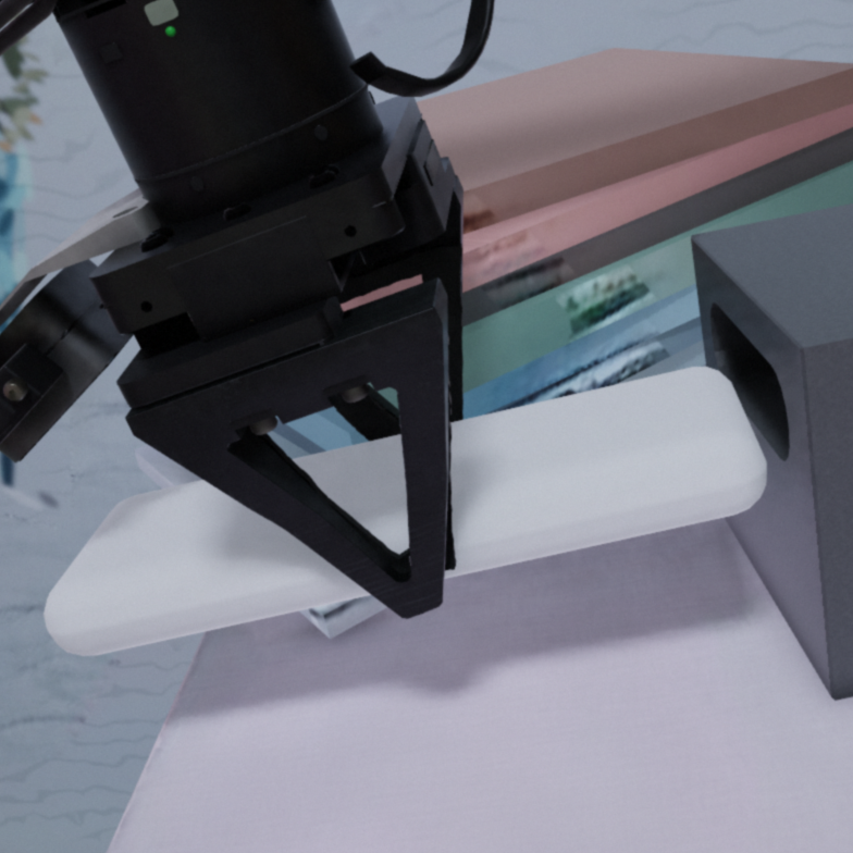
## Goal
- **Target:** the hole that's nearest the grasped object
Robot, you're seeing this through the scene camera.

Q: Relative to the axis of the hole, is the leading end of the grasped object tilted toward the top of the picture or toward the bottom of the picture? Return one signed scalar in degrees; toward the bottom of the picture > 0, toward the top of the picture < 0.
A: -1.3

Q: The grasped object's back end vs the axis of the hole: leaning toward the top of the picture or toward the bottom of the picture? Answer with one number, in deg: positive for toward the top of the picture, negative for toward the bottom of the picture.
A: -1.3

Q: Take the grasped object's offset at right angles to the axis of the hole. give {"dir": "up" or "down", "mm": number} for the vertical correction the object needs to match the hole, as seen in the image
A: {"dir": "up", "mm": 12.8}

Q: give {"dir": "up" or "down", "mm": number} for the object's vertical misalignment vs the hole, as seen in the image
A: {"dir": "down", "mm": 12.8}

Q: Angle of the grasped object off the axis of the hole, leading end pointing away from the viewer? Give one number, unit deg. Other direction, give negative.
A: -7.6

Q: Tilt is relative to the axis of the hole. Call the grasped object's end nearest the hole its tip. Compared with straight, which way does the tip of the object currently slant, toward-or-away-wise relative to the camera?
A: Toward the camera

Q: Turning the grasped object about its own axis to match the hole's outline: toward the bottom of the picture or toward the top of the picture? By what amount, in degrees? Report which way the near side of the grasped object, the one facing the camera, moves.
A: down, 3.3 degrees

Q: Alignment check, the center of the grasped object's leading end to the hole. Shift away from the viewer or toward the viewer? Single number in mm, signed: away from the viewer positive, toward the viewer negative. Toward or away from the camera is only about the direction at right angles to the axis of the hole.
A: +8.0

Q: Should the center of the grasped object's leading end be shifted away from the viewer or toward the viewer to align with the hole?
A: away

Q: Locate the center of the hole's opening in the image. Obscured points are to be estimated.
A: (746, 376)

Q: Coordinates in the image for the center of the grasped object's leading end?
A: (750, 427)

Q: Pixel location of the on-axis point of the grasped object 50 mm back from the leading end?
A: (558, 470)

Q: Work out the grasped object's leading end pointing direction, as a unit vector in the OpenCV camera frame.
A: [0.97, -0.22, -0.08]

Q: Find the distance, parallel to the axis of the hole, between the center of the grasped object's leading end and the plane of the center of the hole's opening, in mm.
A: 3.2 mm

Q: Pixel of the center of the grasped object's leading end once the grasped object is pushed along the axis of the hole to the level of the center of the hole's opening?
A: (763, 424)

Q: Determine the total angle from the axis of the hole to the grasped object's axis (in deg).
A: 7.7 degrees
